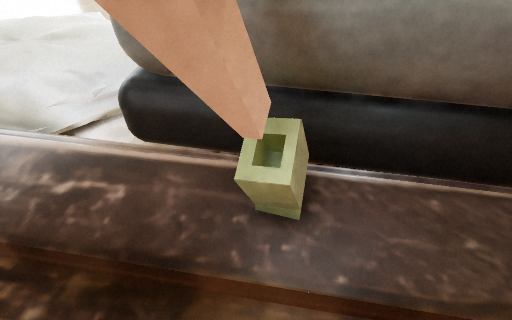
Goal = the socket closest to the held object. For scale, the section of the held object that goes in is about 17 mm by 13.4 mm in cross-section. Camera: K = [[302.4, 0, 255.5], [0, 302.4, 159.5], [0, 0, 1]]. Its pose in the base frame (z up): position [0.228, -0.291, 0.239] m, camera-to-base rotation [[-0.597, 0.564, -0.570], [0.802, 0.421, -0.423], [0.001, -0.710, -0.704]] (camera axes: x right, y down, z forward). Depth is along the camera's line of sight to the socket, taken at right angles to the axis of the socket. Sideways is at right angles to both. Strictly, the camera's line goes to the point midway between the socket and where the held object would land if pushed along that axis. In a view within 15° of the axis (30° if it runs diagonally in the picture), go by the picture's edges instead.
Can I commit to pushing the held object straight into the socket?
Not yet. Tilt the held object's rear end 5.7° right, pivoting on its leading end. Turn it 2.8° counterclockwise, as seen from its rear end. Shift the held object 0.8 mm left. Then slide it straight in.
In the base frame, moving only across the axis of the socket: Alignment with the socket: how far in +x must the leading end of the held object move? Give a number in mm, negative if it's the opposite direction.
0.5
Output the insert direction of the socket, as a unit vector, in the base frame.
[-0.41, 0.00, -0.91]
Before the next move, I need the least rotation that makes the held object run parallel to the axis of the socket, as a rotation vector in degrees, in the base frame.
[-3, -4, 2]
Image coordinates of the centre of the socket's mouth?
(269, 149)
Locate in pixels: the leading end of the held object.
(257, 120)
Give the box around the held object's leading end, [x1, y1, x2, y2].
[242, 102, 271, 139]
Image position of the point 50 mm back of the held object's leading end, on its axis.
(195, 28)
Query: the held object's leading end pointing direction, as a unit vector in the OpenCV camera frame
[0.34, 0.38, 0.86]
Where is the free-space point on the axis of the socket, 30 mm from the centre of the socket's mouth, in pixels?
(253, 116)
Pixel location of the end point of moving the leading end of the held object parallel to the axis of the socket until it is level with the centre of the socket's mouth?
(270, 149)
